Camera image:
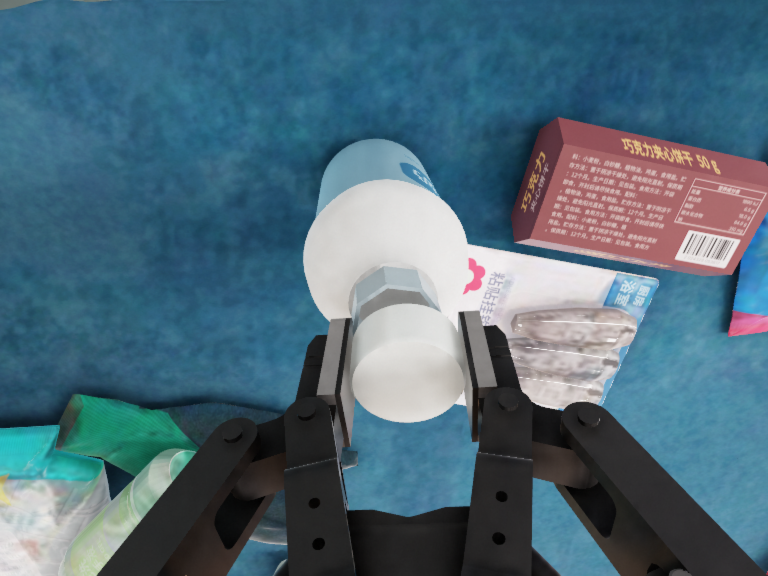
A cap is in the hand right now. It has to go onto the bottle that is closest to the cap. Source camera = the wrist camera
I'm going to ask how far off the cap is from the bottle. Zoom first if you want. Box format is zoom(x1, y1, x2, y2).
zoom(330, 250, 510, 430)
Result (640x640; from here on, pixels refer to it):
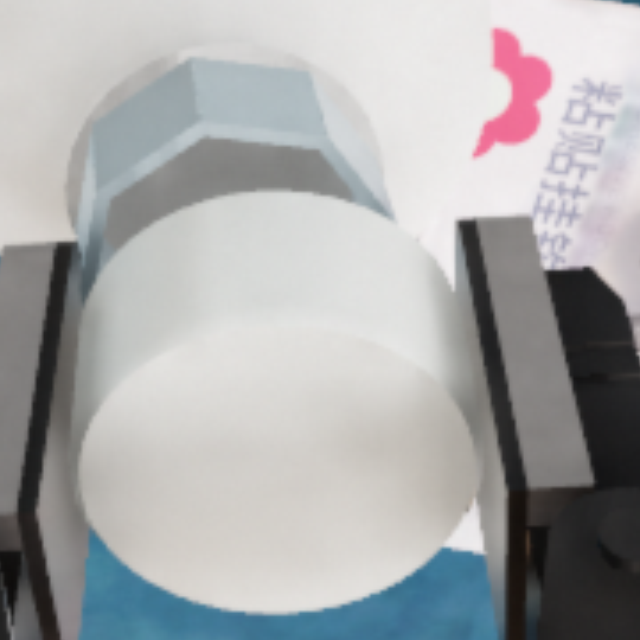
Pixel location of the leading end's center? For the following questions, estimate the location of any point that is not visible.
(270, 346)
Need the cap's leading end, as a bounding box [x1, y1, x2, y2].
[80, 191, 463, 484]
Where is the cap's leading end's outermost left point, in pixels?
(81, 368)
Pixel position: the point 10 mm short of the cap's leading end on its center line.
(274, 419)
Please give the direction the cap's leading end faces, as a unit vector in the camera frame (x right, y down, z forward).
[0.00, -0.56, 0.83]
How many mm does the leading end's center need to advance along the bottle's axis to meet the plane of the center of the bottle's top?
3 mm
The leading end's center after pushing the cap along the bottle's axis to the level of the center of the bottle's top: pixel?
(267, 329)
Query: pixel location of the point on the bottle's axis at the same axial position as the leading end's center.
(239, 280)
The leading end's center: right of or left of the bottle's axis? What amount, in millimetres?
2 mm right
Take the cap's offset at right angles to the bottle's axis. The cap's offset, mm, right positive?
2 mm
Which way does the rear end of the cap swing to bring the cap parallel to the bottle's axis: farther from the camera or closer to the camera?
Closer
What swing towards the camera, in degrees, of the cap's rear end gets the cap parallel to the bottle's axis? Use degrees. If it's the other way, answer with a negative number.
6.0
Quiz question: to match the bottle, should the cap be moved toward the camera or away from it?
Toward it
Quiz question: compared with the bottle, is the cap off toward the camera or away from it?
Away from it
